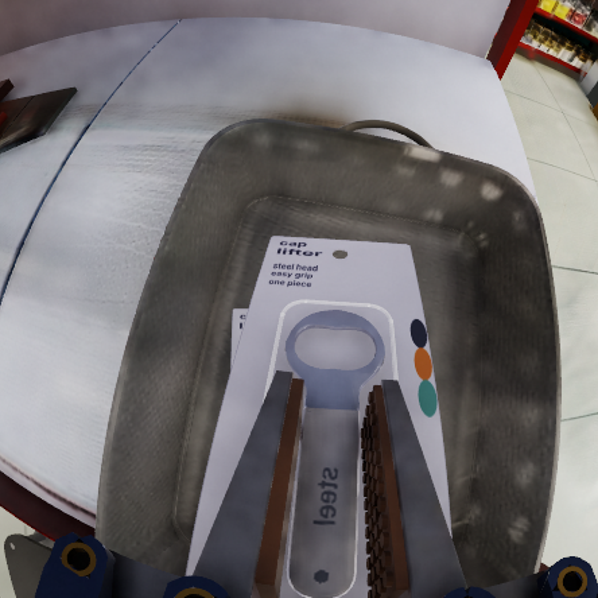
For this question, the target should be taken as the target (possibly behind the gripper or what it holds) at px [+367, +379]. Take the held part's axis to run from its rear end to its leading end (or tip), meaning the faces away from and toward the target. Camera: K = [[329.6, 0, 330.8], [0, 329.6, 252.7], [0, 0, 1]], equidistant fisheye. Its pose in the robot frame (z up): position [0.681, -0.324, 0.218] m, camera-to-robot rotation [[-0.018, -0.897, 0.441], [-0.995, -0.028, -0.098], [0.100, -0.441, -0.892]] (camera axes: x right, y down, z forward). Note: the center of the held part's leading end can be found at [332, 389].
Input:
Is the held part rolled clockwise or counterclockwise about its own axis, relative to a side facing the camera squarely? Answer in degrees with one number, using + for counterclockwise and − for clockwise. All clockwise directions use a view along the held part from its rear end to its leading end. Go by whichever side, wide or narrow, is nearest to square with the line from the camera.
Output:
1.8
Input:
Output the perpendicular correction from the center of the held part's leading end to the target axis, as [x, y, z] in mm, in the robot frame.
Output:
[6.1, -20.5, 0.0]
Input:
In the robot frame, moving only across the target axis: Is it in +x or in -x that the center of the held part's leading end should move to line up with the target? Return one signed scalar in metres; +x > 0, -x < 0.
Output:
0.0061
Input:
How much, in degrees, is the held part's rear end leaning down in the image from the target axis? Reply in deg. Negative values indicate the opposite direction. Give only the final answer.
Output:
-24.7
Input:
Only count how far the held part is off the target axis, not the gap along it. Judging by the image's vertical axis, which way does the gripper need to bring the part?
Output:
Up
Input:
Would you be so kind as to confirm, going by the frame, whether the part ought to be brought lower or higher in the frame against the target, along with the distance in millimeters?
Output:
Higher, 6.5 mm
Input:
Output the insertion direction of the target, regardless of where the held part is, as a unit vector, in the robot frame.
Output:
[0.00, 0.00, -1.00]
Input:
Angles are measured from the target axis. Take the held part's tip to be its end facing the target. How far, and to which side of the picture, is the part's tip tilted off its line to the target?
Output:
3.0° to the right
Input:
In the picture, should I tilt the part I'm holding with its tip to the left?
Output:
Yes
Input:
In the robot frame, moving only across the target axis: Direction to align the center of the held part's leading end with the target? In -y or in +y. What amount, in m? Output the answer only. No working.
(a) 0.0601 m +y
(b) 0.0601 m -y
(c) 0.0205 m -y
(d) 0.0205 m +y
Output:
c
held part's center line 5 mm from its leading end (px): [333, 382]
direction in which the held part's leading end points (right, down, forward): [-0.04, 0.78, 0.63]
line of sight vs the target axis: 12.6°
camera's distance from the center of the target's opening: 15.6 cm
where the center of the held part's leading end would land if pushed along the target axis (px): [323, 393]
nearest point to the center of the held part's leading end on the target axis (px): [392, 369]
